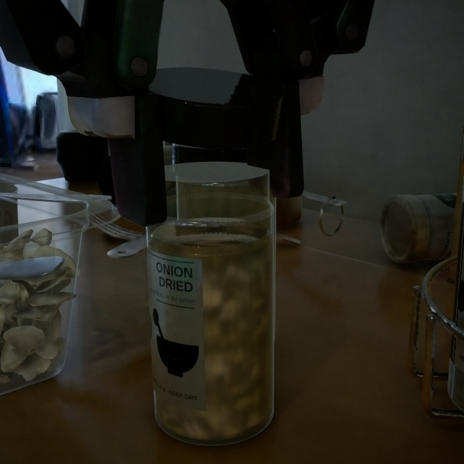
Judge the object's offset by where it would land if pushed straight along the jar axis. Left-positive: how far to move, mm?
-0.6 mm
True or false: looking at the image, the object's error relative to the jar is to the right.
False
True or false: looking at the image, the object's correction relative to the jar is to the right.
True
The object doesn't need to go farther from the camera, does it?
Yes, it does.
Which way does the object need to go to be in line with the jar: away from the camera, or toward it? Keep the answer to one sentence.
It needs to go away from the camera.
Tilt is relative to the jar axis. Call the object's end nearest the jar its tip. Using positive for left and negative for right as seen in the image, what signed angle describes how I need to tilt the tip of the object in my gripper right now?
-6°
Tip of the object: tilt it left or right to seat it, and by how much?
Right by 6°
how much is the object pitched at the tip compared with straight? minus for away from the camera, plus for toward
-12°
